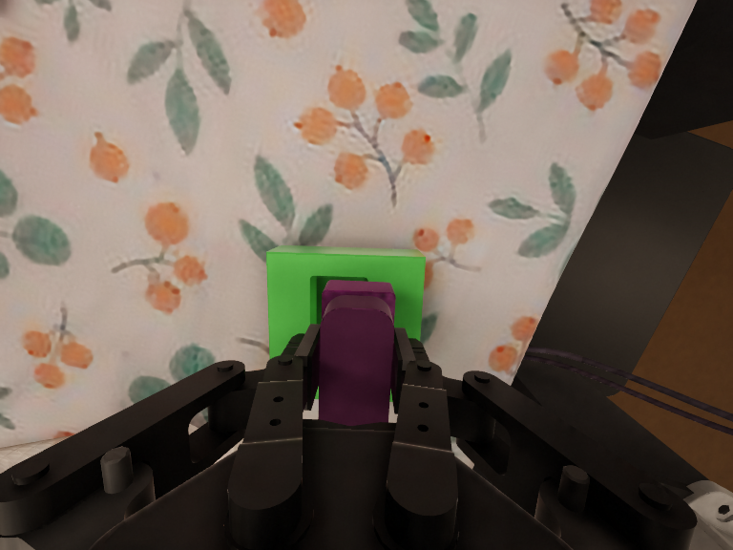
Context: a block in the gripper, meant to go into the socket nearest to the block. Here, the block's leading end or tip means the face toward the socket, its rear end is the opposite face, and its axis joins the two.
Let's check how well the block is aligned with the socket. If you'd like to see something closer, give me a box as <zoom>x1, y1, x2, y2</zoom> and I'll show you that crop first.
<zoom>250, 240, 460, 450</zoom>
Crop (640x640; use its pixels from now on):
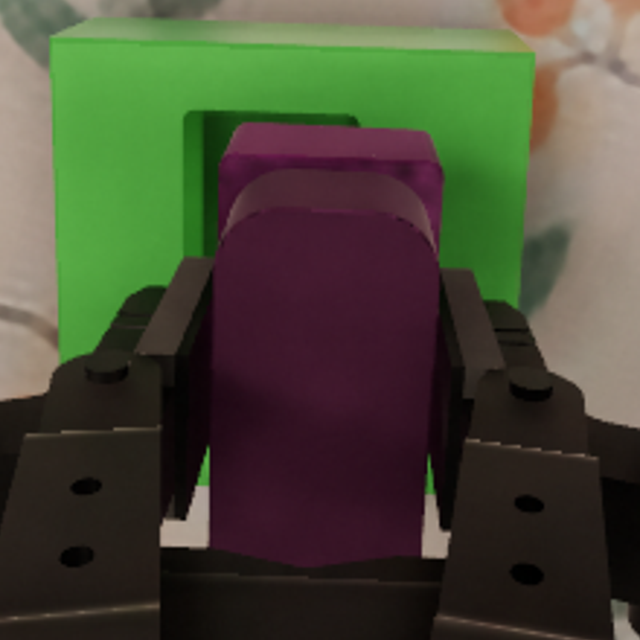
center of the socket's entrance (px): x=268, y=278
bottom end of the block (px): x=326, y=312
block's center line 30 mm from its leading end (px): x=321, y=404
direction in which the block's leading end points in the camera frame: [-0.01, -0.21, 0.98]
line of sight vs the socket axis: 22 deg
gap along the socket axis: 24 mm
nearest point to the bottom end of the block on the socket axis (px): x=254, y=332
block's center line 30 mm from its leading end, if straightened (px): x=317, y=403
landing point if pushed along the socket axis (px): x=331, y=260
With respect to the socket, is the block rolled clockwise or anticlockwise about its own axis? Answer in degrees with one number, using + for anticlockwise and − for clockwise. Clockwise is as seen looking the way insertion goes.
-1
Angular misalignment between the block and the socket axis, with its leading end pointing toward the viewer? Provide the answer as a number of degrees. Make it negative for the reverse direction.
0
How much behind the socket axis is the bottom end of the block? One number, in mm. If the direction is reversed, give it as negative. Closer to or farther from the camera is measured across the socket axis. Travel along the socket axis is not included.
-6
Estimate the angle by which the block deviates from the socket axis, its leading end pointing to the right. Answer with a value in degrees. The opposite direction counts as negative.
-1
